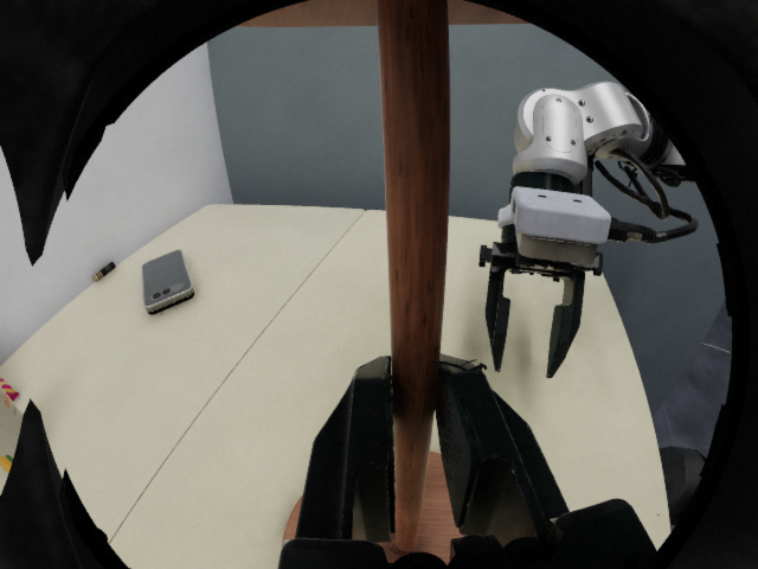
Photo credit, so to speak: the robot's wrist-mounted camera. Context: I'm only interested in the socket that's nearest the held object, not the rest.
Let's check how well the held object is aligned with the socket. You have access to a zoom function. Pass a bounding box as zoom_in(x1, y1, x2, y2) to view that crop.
zoom_in(350, 449, 470, 569)
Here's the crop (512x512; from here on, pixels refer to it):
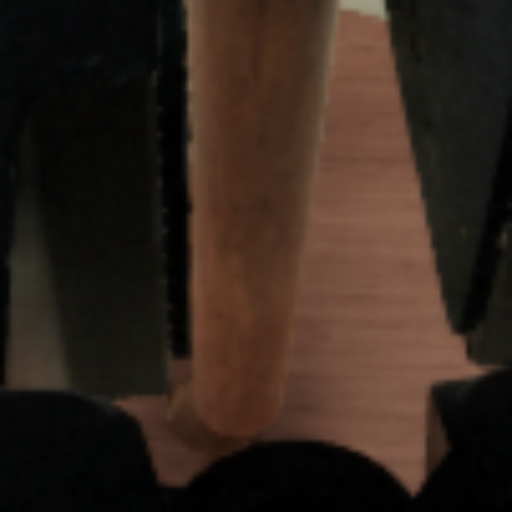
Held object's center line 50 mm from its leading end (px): (247, 283)
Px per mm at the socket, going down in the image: 6.4
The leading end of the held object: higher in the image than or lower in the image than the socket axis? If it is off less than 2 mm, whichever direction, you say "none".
none
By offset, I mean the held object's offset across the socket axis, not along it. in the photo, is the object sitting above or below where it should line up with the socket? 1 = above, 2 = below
1
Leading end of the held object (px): (239, 399)
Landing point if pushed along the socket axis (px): (238, 403)
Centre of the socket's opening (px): (213, 412)
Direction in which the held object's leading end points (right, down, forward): [0.05, 0.85, 0.52]
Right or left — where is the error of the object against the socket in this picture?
Right
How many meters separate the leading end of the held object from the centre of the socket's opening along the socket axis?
Unclear when looking along the axis: probably 0.0000 to 0.0210 m. A side view would help.
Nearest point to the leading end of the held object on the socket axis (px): (213, 408)
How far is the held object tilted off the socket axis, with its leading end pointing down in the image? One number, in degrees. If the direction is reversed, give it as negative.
3
